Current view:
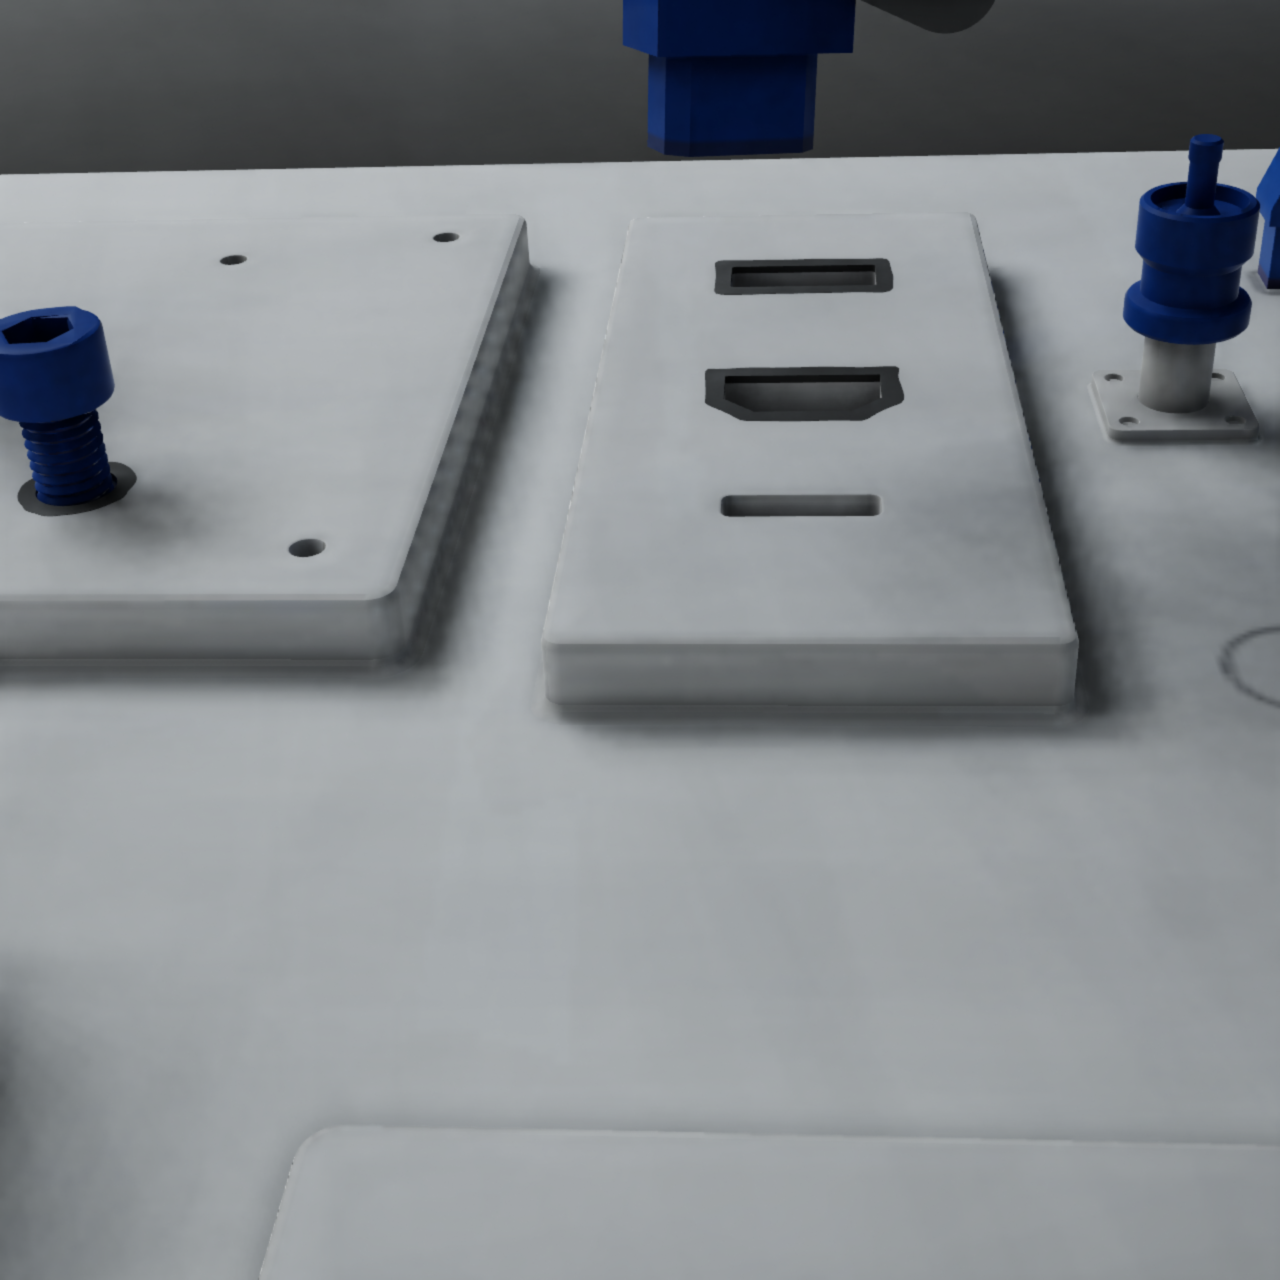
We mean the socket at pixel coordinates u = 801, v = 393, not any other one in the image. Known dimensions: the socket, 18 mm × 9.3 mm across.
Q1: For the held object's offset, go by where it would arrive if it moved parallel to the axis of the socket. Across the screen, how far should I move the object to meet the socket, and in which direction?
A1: 7.4 mm to the right

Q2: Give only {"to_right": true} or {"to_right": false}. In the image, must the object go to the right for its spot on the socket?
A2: {"to_right": true}

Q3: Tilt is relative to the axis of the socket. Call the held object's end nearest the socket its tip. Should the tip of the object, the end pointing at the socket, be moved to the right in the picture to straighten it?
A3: Yes

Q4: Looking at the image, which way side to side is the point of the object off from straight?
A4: Left

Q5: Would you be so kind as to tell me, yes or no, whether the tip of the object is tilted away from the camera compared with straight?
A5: No

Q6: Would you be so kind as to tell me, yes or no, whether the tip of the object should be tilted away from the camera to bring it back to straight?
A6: Yes

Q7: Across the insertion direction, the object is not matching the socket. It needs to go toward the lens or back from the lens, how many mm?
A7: Back from the lens, 7.4 mm.

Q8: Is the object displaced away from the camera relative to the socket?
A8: No

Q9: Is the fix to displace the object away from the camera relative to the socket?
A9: Yes
